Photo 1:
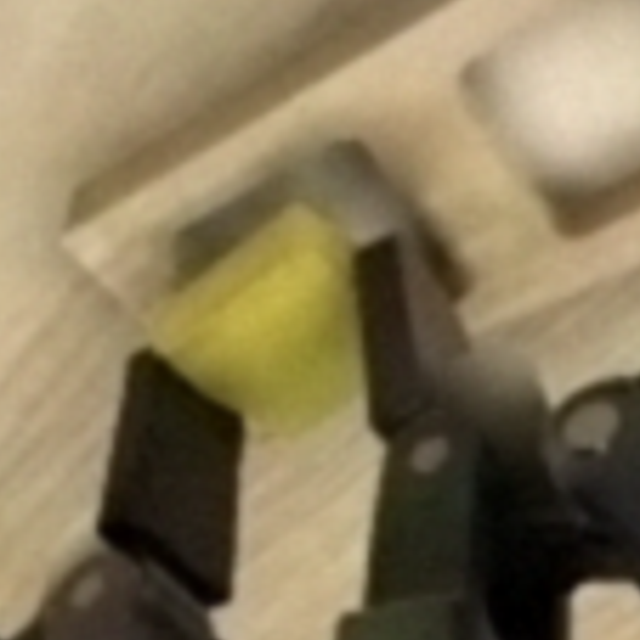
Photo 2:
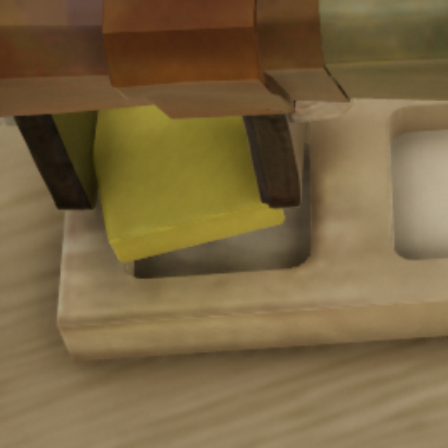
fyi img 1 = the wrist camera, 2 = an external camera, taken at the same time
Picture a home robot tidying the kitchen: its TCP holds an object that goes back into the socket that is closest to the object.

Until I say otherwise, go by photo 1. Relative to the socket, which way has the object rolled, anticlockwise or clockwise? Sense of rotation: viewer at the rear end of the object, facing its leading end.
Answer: Anticlockwise

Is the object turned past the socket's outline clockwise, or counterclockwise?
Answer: counterclockwise

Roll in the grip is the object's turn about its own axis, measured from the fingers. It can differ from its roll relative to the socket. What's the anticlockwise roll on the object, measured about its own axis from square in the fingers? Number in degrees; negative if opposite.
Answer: 14

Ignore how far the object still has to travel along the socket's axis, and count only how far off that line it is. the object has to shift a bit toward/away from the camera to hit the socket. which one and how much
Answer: toward, 2.2 mm

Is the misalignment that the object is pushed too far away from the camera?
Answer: Yes

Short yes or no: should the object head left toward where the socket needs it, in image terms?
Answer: No

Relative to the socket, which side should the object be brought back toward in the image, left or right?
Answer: Right

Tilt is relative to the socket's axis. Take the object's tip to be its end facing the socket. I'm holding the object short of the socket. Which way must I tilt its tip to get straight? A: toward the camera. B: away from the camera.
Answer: B

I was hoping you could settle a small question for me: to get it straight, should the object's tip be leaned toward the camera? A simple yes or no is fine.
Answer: No

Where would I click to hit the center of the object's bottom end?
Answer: (291, 302)

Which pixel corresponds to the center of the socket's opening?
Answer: (318, 268)

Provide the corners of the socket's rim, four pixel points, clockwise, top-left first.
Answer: (156, 243), (352, 129), (477, 293), (290, 385)

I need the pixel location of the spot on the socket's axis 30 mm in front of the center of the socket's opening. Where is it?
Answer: (321, 403)

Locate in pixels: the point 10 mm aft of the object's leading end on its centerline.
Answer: (295, 352)

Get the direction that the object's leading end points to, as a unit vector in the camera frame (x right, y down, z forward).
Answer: [-0.05, -0.71, 0.71]

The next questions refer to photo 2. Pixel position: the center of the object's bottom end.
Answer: (189, 176)

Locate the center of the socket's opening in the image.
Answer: (218, 193)

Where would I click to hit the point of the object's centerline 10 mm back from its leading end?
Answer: (179, 153)

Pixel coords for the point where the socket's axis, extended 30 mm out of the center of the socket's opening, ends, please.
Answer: (194, 100)

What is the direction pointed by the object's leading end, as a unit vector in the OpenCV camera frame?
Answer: [0.05, 0.40, 0.91]

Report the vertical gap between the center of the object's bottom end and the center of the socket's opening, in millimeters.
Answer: 5.6

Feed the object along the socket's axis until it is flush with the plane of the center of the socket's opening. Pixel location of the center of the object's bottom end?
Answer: (193, 192)

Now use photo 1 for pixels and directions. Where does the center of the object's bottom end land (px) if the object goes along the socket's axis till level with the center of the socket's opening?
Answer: (291, 280)

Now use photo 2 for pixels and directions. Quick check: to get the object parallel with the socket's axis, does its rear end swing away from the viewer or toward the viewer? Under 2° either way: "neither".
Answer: Away

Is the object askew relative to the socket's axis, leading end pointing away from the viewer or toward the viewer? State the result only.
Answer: Away
